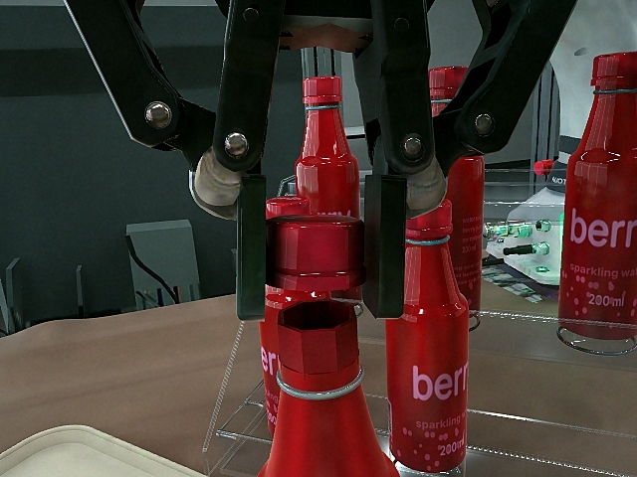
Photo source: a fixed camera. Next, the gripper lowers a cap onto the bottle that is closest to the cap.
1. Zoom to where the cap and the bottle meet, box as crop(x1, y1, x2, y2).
crop(230, 180, 440, 390)
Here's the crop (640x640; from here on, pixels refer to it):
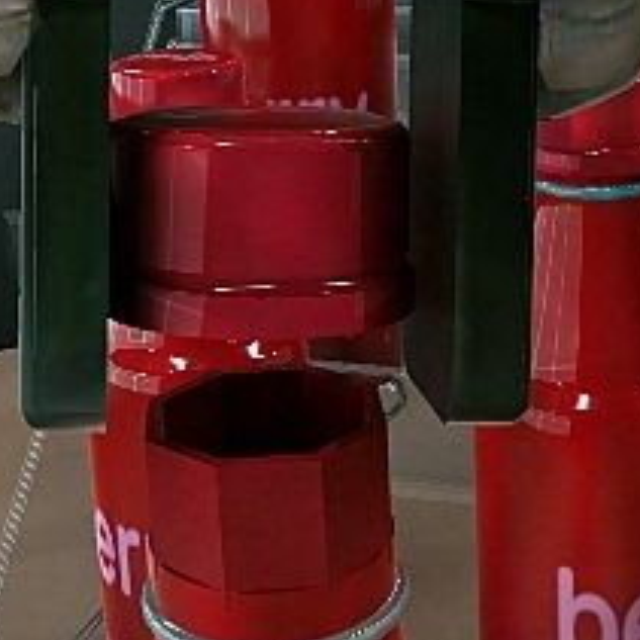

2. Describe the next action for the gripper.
Swing the cap's tail end 4° left and 8° towards the camera, pivoting on its leading end. Then guide it straight on.
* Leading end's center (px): (256, 304)
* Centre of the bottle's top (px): (264, 411)
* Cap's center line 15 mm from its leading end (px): (257, 143)
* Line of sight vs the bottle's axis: 66°
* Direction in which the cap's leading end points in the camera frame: [-0.01, 0.99, 0.12]
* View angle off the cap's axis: 78°
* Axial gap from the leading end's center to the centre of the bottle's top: 0.0110 m
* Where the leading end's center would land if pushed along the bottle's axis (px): (263, 413)
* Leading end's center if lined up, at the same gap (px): (257, 302)
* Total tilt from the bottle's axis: 9°
